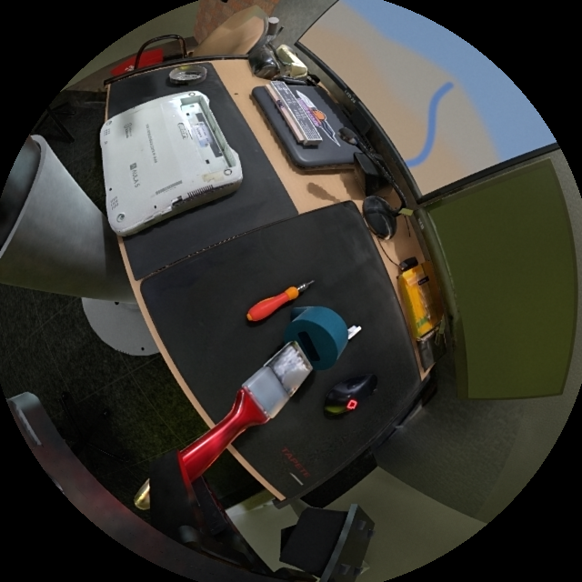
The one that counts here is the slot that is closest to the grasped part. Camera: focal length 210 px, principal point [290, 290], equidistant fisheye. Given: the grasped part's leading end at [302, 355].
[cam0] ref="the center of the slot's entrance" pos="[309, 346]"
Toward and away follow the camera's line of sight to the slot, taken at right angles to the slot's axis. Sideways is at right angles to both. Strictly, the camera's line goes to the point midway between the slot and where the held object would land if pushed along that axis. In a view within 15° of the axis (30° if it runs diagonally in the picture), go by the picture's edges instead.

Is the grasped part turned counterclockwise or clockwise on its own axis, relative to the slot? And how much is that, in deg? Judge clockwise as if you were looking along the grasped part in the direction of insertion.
Counterclockwise, 6 degrees
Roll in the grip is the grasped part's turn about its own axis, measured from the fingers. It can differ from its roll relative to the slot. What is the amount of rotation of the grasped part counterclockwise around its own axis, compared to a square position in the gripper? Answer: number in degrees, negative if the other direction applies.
6
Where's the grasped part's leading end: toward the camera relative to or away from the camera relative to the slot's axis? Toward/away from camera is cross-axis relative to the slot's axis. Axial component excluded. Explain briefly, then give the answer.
Leading end at [302, 355], slot at [309, 346]
Gap along the axis ≈ 25.0 mm
Pushed straight in, it lands at [313, 342]
Its miss has a component of 6.1 px toward the camera
Scale that way ≈ 0.63 px/mm
Offset = 6.1 / 0.63 = 9.7 mm
Answer: Toward
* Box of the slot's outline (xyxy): [296, 330, 321, 361]
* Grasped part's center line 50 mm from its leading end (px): [273, 385]
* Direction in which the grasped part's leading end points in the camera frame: [0.52, -0.32, 0.79]
